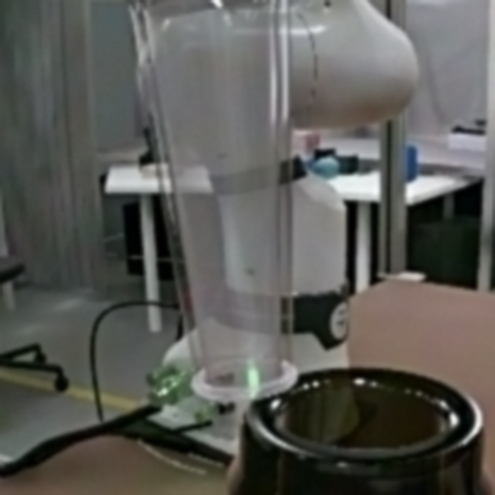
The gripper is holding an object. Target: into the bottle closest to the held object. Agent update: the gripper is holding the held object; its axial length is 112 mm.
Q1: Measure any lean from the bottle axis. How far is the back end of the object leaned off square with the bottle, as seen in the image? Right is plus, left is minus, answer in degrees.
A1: -4°
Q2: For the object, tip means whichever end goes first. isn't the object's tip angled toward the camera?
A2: yes
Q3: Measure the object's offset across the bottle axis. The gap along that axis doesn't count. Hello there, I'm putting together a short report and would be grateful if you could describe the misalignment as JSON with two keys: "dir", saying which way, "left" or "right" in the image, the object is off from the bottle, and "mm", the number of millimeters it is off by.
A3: {"dir": "left", "mm": 14}
